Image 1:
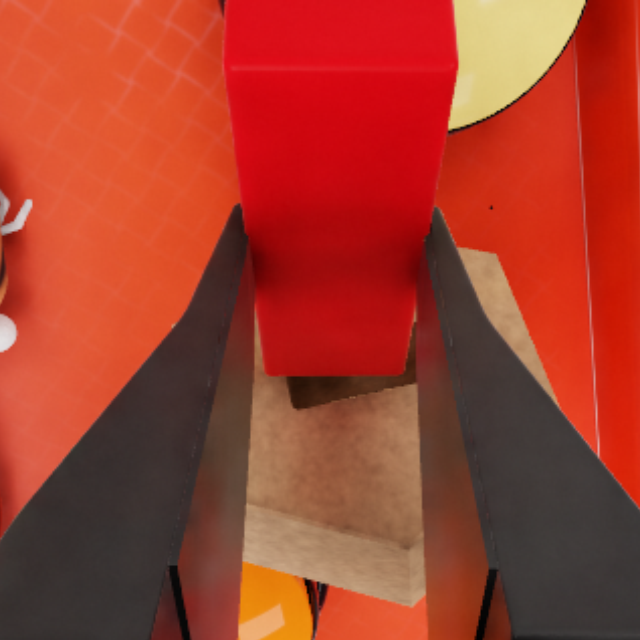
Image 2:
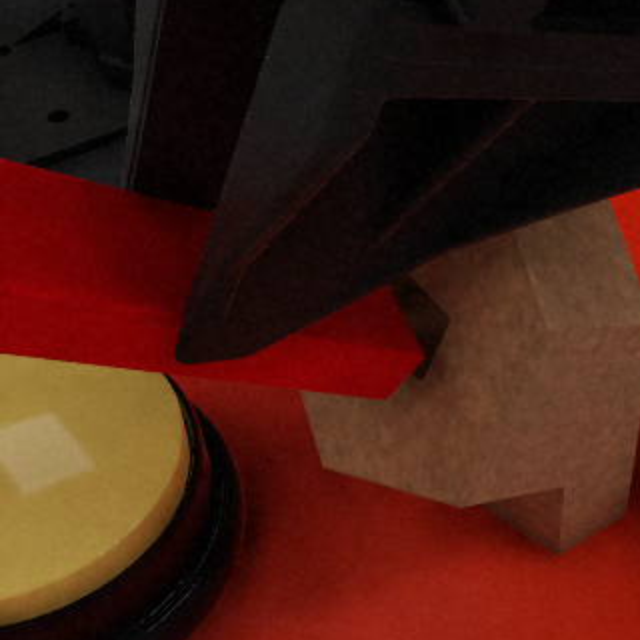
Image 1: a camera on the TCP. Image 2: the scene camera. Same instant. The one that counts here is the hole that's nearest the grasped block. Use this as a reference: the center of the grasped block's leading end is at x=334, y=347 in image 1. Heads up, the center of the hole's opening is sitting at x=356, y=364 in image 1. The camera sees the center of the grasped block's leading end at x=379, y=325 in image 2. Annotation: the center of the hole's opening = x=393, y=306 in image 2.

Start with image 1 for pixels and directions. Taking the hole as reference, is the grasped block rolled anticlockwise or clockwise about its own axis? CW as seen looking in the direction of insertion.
Clockwise
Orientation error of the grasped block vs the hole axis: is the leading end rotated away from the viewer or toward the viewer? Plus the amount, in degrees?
Away, 9.5°
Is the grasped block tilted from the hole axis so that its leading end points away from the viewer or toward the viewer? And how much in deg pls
Away, 9.5°
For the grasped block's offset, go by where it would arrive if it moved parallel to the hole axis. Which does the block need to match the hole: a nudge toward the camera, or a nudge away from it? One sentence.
It needs a nudge toward the camera.
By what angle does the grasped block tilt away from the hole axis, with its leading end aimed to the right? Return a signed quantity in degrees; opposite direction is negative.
-4.5
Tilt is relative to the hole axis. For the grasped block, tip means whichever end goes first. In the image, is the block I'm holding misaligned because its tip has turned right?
No
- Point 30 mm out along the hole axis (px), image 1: x=345, y=273
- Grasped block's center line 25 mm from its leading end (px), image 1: x=335, y=287
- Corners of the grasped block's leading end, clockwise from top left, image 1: x=265, y=318, x=401, y=317, x=404, y=377, x=263, y=378
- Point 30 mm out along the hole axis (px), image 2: x=264, y=309
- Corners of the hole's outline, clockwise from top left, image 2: x=366, y=231, x=451, y=319, x=421, y=383, x=339, y=294
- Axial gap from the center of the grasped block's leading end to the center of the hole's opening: 5.6 mm
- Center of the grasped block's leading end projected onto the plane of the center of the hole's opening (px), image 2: x=401, y=324
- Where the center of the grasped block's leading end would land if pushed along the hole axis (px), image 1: x=336, y=362
